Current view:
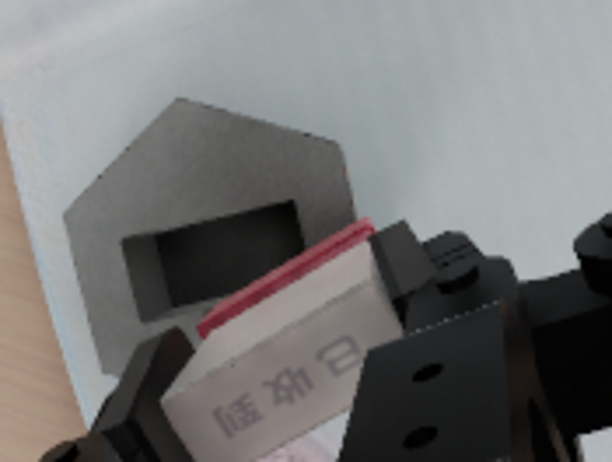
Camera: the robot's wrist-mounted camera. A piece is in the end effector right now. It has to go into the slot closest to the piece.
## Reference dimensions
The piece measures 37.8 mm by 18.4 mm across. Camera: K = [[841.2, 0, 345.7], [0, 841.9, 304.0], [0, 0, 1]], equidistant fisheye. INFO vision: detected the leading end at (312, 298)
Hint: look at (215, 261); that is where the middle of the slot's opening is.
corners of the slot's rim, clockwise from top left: (119, 238), (293, 194), (314, 284), (140, 325)
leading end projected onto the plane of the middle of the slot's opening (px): (312, 298)
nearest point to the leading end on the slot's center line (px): (213, 261)

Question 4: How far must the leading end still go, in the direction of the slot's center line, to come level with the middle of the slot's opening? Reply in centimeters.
Can't tell exactly from nearly end-on: probably 0 to 1.6 cm. A side view would help.
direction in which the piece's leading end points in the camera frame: [0.01, -0.19, 0.98]

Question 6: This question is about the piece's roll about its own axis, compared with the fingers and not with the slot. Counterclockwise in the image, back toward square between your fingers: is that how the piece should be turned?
No

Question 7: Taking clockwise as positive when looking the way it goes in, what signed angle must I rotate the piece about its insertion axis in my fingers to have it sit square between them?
6°

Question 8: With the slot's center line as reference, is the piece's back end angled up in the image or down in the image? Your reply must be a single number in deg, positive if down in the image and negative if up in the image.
4

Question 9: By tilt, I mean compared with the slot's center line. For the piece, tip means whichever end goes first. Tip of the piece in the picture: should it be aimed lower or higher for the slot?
lower

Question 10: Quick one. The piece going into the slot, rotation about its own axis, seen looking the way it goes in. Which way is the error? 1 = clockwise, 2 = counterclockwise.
2

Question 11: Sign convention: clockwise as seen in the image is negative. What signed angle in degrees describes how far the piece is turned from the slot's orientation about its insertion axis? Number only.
18

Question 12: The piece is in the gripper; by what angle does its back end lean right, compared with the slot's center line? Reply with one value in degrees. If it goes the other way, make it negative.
1
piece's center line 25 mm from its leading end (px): (305, 323)
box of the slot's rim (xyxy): [119, 194, 314, 325]
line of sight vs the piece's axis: 11 deg

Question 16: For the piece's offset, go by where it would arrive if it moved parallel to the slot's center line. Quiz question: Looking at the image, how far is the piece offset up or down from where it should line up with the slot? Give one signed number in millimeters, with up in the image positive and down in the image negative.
-8 mm

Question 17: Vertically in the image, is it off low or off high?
Low
